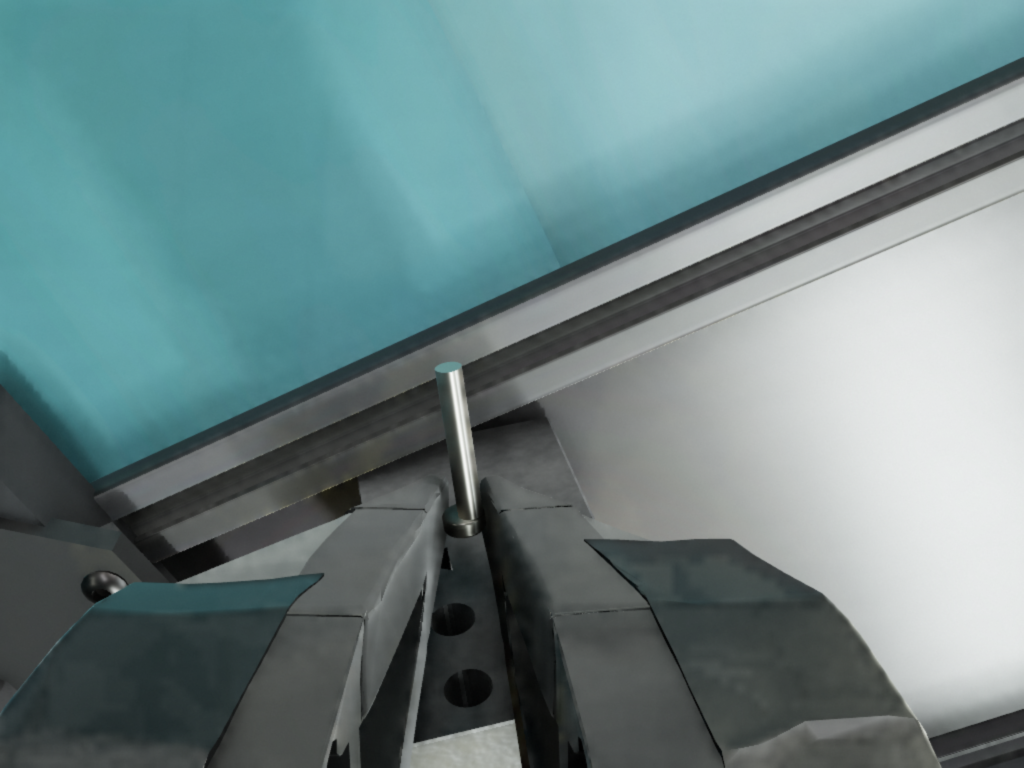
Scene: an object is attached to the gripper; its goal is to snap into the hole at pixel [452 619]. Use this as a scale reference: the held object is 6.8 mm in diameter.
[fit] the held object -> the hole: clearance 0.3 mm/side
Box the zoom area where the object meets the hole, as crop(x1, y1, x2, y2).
crop(200, 310, 590, 700)
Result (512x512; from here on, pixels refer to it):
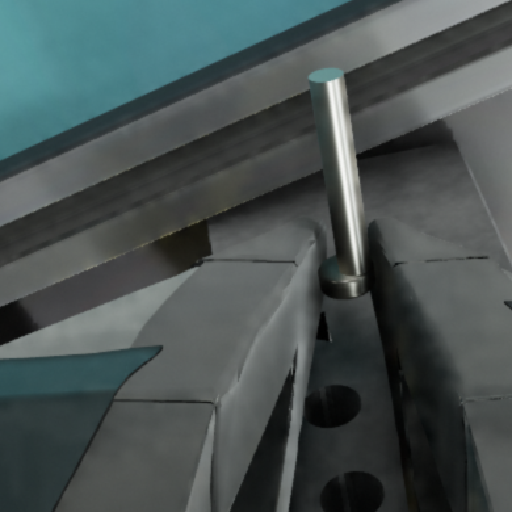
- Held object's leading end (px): (348, 286)
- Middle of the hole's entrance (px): (331, 406)
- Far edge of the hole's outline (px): (328, 385)
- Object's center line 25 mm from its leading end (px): (319, 99)
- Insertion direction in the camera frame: [0.10, 0.85, 0.52]
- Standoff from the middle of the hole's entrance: 14 mm
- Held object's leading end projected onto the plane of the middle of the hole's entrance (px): (362, 373)
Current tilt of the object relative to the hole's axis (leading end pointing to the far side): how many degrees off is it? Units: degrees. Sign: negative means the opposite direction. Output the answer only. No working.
-7
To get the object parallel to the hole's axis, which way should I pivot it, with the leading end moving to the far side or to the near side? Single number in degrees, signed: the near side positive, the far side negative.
-7
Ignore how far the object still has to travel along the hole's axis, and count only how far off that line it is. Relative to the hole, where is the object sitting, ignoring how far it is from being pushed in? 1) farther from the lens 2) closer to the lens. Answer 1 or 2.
1
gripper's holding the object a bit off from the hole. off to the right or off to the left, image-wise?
to the right
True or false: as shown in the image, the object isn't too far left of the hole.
True
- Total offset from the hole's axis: 6 mm
